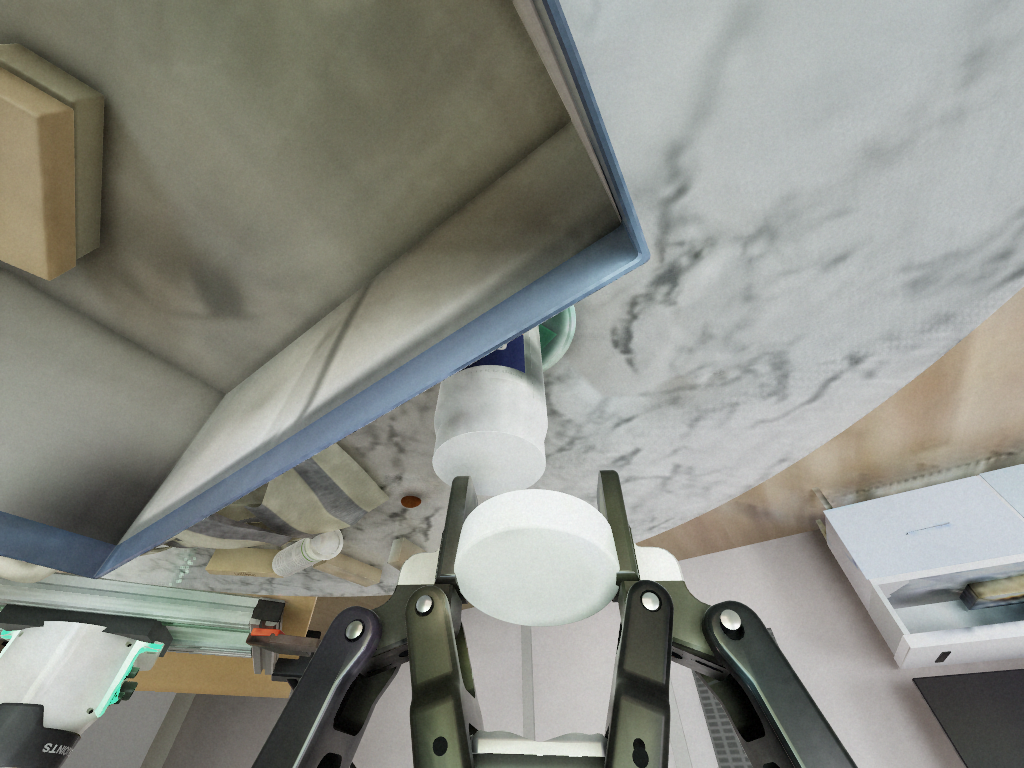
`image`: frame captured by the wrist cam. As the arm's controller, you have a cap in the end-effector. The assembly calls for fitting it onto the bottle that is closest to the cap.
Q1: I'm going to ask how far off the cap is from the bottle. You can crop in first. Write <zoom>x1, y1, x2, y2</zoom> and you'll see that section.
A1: <zoom>350, 350, 710, 710</zoom>
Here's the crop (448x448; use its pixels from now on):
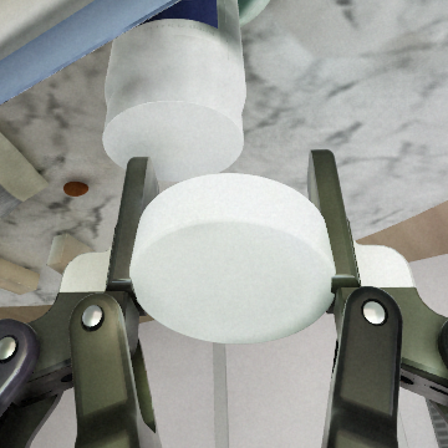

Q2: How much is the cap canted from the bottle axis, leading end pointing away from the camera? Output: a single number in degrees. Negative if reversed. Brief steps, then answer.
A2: Leading end at (231, 241)
10 mm back along its center line: (231, 276)
If it were straight, that would be at (233, 281)
The difference has a component of 3.6 px toward the camera
At about 1.56 px/mm, that's 3.6 / 1.56 = 2.3 mm
Its rear end leans asin(2.3 / 10) = 13° that way, so its leading end points away from the camera
Final answer: 13

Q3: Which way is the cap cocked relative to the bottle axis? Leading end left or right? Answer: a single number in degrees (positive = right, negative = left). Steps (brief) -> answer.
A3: Leading end at (231, 241)
10 mm back along its center line: (231, 276)
If it were straight, that would be at (233, 281)
The difference has a component of 2.5 px left
At about 4.07 px/mm, that's 2.5 / 4.07 = 0.6 mm
Its rear end leans asin(0.6 / 10) = 3° that way, so its leading end points right
Final answer: 3

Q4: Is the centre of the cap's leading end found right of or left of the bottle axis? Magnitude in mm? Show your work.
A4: Leading end at (231, 241), bottle at (173, 145)
Gap along the axis ≈ 30.5 mm
Pushed straight on, it lands at (226, 143)
Its miss has a component of 53.3 px right
Scale that way ≈ 3.23 px/mm
Offset = 53.3 / 3.23 = 16.5 mm
Final answer: right, 16.5 mm

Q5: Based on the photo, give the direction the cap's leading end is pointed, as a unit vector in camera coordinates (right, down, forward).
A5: [0.06, -0.50, 0.86]

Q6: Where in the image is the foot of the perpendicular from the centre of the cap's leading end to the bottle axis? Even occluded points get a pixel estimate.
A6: (169, 243)
